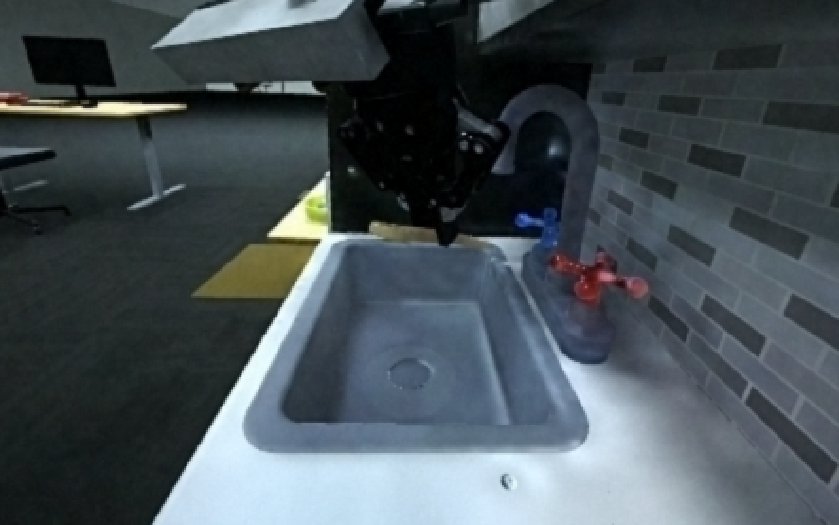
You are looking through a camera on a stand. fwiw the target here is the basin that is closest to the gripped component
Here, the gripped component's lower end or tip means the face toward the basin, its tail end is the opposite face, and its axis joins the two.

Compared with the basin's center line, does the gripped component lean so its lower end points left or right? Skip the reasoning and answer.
left
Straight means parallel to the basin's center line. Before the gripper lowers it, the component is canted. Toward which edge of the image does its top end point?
Right
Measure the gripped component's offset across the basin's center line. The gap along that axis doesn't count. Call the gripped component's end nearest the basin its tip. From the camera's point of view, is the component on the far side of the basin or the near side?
The far side
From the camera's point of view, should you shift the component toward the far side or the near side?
The near side
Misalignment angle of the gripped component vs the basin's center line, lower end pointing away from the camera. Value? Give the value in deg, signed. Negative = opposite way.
-18
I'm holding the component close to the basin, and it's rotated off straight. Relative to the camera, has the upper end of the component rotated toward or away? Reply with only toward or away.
away
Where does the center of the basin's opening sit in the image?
[418, 303]
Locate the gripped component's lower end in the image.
[440, 241]
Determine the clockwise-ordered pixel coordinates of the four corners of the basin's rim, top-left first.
[345, 243], [488, 246], [565, 424], [268, 424]
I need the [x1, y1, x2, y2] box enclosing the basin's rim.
[268, 243, 565, 424]
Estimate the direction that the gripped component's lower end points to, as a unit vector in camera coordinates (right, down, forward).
[-0.24, 0.97, 0.04]
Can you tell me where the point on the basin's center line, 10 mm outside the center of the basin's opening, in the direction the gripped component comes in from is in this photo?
[418, 292]
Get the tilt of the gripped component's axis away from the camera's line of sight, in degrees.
84°
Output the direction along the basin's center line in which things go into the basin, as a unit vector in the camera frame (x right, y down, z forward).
[-0.04, 0.94, 0.34]
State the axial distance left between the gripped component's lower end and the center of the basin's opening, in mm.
46.8 mm
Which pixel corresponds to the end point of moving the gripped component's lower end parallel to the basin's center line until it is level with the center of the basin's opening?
[437, 290]
